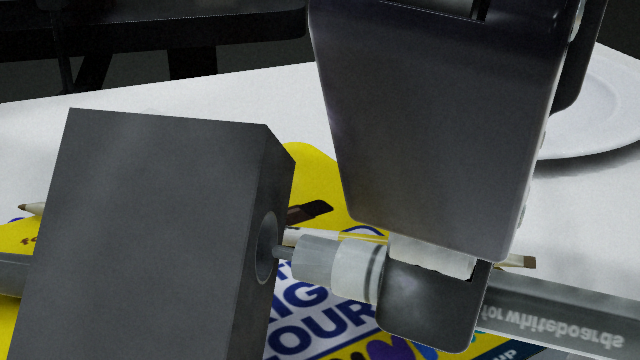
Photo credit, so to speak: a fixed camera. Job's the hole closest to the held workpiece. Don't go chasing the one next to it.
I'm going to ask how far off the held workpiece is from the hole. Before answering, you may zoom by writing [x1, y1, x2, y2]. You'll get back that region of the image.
[190, 130, 400, 340]
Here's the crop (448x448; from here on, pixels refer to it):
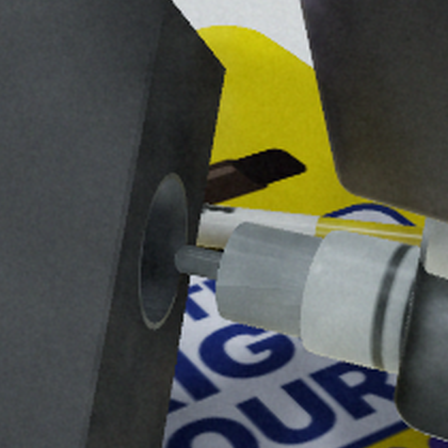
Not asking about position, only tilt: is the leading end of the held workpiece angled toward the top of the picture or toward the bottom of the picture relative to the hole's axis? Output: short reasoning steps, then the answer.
Leading end at (175, 256)
20 mm back along its center line: (334, 293)
If it were straight, that would be at (341, 277)
The difference has a component of 16.1 px toward the bottom of the picture
At about 8.77 px/mm, that's 16.1 / 8.77 = 1.8 mm
Its tail end leans asin(1.8 / 20) = 5° that way, so its leading end points toward the top of the picture
So: up
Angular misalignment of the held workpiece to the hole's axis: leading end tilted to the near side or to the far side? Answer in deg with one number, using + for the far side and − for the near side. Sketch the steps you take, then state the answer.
If it were straight, the held workpiece would be seen about 74° from end-on
It's seen about 68° from end-on
Its tail end leans 74 - 68 = 6° to the near side, so its leading end points to the far side
So: +6
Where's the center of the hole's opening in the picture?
(164, 250)
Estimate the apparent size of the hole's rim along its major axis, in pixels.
145 px
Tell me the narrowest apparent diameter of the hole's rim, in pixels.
41 px
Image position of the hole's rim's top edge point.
(173, 178)
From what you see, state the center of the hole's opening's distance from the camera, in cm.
18.6 cm
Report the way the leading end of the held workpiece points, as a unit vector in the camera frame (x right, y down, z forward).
[-0.93, -0.18, 0.34]
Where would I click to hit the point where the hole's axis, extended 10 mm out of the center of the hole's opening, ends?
(245, 261)
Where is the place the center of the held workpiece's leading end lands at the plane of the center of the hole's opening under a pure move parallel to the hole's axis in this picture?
(164, 255)
